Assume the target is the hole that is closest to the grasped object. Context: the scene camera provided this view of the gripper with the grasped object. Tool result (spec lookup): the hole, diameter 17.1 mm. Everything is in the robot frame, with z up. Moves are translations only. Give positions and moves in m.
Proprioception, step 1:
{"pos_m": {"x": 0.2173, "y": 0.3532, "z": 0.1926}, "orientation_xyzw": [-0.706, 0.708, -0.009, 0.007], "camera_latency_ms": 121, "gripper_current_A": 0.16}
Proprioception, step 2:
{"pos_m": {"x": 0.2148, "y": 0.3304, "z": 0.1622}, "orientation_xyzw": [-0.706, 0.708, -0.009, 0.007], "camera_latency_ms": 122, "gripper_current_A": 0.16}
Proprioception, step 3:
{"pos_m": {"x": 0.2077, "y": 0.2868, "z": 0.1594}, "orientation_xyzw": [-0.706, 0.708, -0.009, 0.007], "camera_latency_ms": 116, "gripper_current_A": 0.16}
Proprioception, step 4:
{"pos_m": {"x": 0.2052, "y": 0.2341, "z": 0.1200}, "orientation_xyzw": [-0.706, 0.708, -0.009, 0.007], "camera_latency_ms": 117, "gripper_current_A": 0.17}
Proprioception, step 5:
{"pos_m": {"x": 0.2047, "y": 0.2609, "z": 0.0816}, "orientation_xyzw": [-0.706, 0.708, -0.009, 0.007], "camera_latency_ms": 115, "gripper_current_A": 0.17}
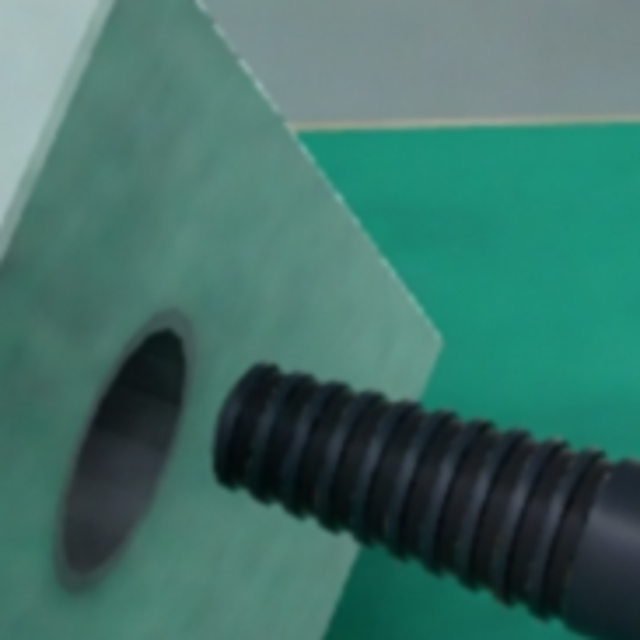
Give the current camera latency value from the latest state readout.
115 ms
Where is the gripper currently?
{"x": 0.2047, "y": 0.2609, "z": 0.0816}
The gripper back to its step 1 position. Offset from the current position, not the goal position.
{"x": 0.0126, "y": 0.0923, "z": 0.1110}
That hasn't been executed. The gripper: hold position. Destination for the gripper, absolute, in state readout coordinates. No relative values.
{"x": 0.2047, "y": 0.2609, "z": 0.0816}
